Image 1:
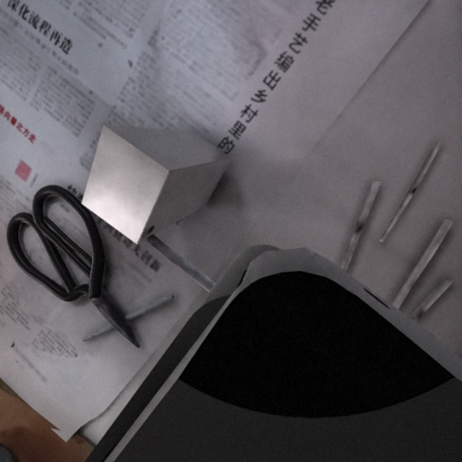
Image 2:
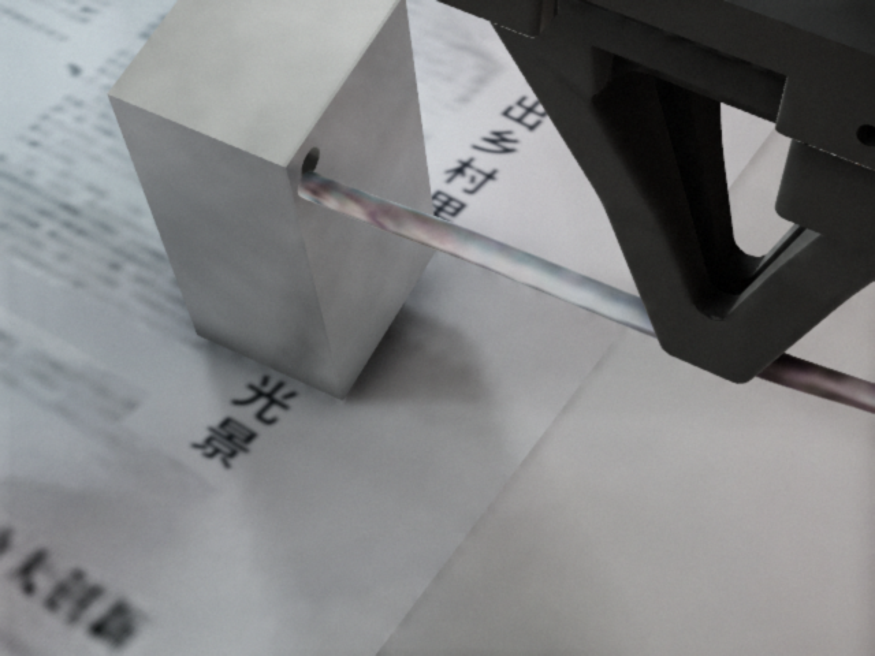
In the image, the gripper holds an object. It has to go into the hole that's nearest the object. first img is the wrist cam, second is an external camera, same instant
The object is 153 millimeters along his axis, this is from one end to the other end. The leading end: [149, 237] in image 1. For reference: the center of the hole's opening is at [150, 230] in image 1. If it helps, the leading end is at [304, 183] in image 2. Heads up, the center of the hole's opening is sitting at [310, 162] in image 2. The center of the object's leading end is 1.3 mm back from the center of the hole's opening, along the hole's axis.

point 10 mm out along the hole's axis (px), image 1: [166, 241]
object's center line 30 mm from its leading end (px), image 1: [196, 273]
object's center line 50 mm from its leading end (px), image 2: [573, 283]
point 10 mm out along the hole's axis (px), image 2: [361, 183]
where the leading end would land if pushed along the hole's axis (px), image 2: [298, 180]
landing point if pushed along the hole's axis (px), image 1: [147, 236]
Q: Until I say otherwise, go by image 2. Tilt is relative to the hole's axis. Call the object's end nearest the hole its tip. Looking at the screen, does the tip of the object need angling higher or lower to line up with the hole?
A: Higher
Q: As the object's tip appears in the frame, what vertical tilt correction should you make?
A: Tip tilted up
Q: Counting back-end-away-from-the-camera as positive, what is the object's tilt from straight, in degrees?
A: -3 degrees
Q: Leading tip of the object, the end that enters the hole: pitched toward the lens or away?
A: Away
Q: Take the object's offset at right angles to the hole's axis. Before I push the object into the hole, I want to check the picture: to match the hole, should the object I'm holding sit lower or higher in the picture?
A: higher
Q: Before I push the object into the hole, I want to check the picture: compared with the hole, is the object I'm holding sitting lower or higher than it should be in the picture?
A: lower
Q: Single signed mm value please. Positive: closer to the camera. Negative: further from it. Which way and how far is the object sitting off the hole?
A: 1.9
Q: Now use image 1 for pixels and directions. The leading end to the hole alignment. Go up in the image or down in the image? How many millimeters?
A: up, 3.2 mm
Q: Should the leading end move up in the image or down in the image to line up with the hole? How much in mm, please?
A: up, 3.2 mm
